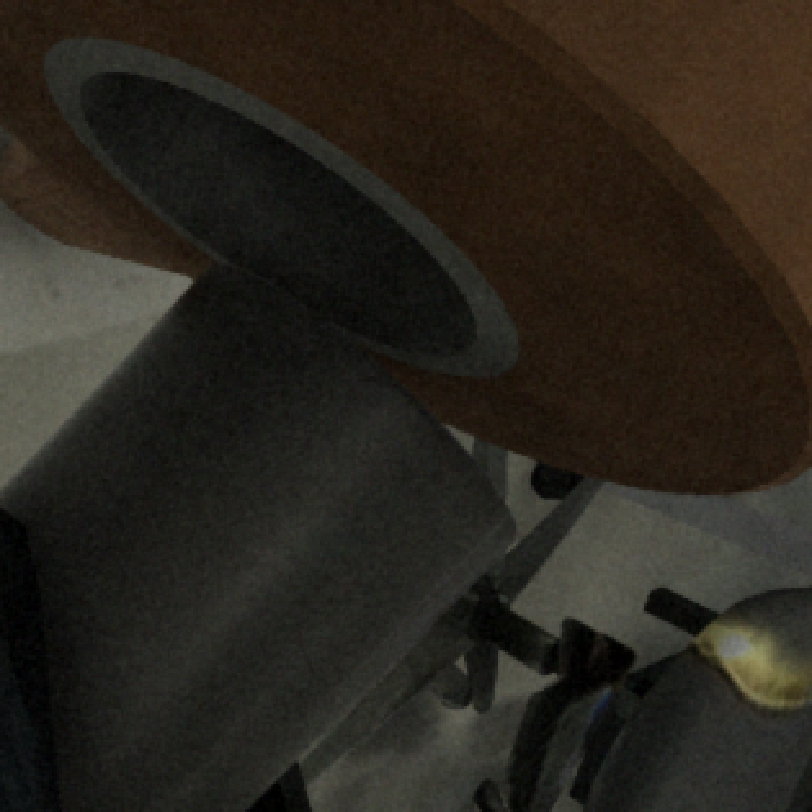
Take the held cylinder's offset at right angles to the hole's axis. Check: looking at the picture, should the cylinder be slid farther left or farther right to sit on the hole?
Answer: Farther left
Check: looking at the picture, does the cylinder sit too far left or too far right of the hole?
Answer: Too far right
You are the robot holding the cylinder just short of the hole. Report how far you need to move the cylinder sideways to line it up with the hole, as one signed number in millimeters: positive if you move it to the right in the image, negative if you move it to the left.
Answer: -17.3 mm
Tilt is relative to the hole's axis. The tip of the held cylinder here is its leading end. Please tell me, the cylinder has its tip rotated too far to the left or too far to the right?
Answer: Too far to the right.
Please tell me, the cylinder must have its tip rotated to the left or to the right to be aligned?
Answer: To the left.
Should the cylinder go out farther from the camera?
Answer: No
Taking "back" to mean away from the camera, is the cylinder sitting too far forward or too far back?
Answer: too far back
